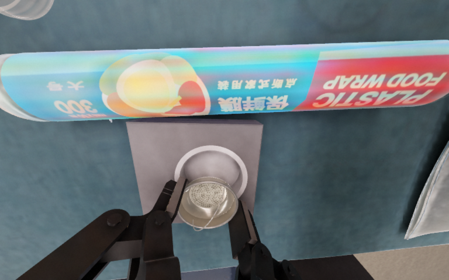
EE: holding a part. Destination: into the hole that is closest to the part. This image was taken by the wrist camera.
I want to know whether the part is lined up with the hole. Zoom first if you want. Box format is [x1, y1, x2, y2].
[140, 100, 290, 250]
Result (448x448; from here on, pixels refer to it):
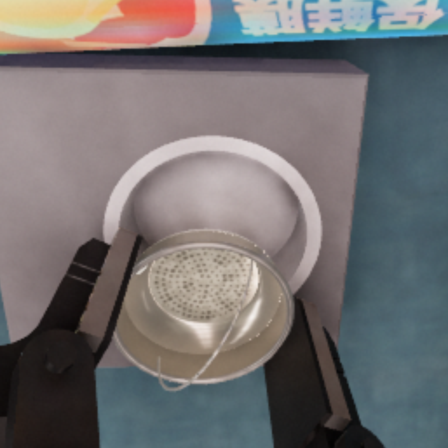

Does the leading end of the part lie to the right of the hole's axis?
no

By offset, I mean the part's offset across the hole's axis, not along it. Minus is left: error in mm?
-1 mm

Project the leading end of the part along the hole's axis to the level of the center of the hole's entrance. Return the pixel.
(204, 277)

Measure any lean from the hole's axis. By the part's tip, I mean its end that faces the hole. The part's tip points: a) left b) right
a

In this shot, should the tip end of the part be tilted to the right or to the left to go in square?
It should be tilted to the right.

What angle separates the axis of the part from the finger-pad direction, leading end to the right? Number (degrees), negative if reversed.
-1

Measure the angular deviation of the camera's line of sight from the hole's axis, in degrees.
34°

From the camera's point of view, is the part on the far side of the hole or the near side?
The far side

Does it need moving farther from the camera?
No.

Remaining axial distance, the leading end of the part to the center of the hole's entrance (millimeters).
1 mm

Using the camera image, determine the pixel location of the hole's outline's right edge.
(306, 246)

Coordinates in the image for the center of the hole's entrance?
(213, 237)

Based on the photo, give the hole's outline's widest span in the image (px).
188 px

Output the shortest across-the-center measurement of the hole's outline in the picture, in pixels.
163 px

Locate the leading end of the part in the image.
(204, 280)

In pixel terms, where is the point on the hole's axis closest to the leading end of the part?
(213, 240)

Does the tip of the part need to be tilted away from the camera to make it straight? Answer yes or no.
yes

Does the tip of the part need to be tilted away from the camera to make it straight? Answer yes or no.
yes

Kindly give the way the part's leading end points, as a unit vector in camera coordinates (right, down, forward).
[-0.08, -0.35, 0.93]

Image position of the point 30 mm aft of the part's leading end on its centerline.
(201, 369)
